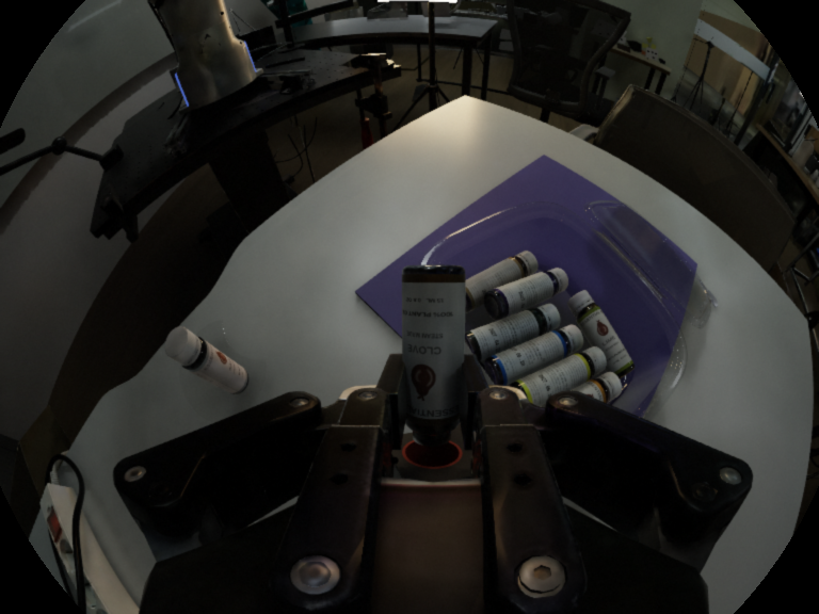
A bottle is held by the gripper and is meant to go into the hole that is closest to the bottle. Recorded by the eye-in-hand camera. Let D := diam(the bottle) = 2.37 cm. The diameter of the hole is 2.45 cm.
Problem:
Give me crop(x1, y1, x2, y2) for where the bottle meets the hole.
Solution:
crop(240, 180, 600, 540)
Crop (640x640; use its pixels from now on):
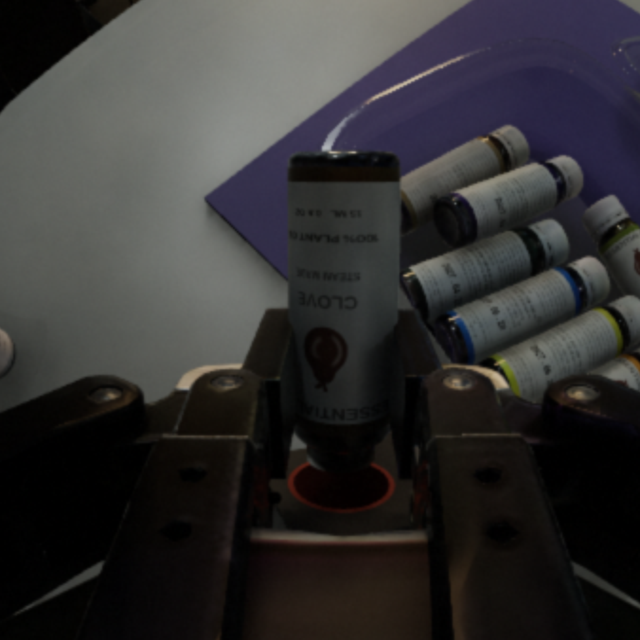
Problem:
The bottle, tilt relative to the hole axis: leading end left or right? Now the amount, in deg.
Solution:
1.2° right
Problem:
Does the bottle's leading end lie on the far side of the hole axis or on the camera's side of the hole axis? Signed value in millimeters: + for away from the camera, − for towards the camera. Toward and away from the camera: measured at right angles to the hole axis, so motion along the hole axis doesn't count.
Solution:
-7.4
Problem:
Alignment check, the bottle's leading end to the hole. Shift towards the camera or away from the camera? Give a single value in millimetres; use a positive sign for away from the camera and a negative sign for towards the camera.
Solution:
7.4
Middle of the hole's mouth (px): (341, 482)
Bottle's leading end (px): (340, 456)
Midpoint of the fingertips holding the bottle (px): (342, 349)
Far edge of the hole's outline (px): (342, 459)
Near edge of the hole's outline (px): (340, 509)
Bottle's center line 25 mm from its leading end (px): (342, 358)
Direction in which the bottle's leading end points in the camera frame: [0.00, 0.99, 0.10]
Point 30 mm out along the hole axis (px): (346, 376)
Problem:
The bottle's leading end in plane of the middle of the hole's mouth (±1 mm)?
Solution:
No
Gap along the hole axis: 12.3 mm
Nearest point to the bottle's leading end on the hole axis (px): (343, 441)
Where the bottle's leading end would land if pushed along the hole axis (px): (338, 498)
